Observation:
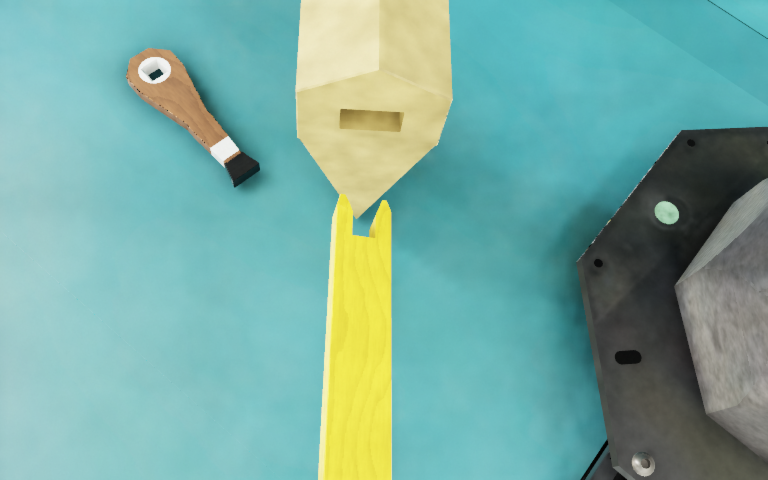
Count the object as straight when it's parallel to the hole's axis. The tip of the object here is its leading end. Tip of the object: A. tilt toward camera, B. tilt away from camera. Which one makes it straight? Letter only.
A

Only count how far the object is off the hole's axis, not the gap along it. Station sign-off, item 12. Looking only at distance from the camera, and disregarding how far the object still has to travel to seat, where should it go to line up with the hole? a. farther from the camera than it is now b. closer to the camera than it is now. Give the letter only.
b

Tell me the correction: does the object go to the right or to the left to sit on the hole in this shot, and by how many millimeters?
To the right, 2.8 millimeters

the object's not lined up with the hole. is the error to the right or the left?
to the left

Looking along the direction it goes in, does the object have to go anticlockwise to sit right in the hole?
Yes

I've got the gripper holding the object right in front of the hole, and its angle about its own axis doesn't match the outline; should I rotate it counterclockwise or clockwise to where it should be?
Rotate it 8° counterclockwise.
